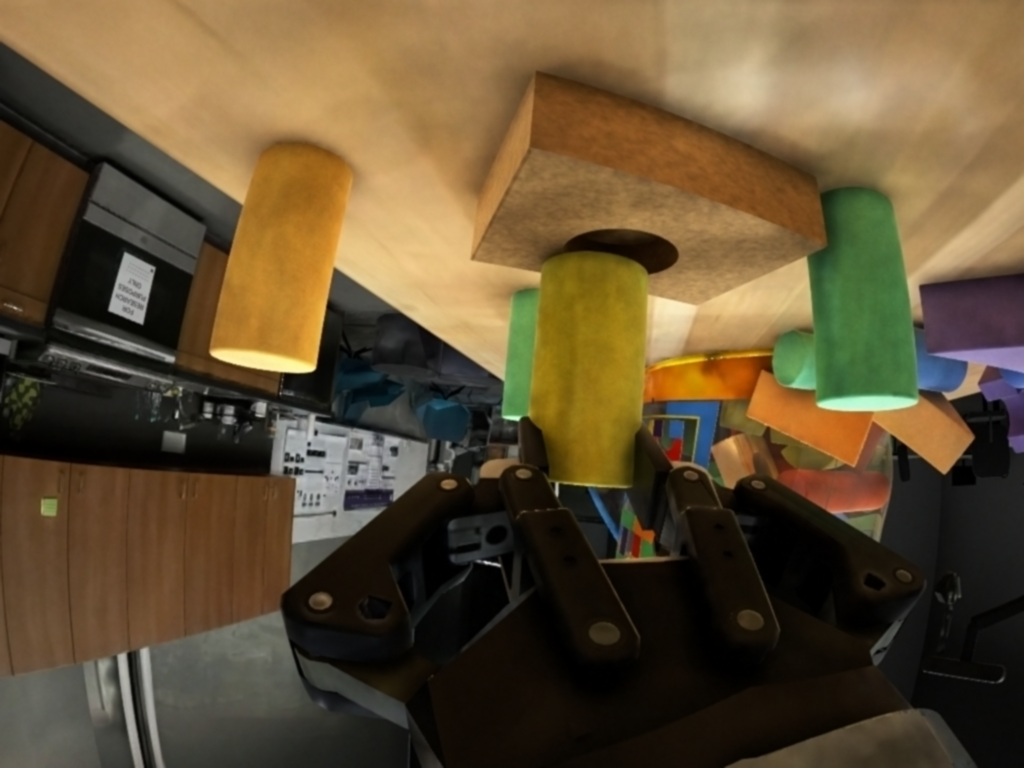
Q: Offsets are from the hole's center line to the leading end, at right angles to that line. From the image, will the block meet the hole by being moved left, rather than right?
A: No

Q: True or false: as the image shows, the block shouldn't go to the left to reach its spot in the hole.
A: True

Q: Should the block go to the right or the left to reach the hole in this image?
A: The right

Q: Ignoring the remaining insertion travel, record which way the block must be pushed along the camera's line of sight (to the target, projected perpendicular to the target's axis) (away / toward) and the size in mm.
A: Toward, 9.8 mm

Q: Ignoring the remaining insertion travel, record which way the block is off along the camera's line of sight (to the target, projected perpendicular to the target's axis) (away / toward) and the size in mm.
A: Away, 9.8 mm
